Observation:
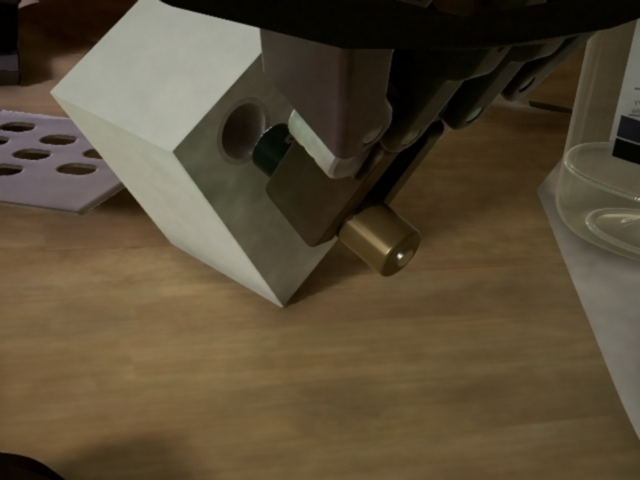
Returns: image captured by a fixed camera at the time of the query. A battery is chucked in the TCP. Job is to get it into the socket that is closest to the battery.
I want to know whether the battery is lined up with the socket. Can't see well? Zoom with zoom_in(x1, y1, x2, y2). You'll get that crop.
zoom_in(180, 50, 430, 300)
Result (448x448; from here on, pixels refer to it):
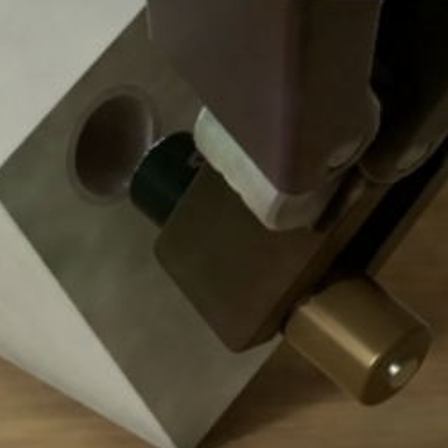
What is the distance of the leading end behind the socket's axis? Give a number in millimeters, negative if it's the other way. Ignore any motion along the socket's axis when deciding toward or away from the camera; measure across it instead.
0.3
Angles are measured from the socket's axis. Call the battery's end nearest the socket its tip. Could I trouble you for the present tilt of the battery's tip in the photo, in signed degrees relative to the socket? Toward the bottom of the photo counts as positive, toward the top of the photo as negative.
-14°
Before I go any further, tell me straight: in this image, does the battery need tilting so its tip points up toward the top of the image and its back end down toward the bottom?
No
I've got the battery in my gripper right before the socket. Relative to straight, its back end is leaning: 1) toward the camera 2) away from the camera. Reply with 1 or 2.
2
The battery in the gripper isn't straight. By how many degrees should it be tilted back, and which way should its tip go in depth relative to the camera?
9°, tip away from the camera
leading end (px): (160, 167)
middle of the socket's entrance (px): (114, 146)
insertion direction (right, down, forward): [-0.72, -0.36, 0.59]
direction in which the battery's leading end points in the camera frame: [-0.68, -0.60, 0.43]
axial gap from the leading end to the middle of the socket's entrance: 9.9 mm
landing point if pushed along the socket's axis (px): (115, 147)
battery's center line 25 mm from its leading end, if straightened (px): (284, 222)
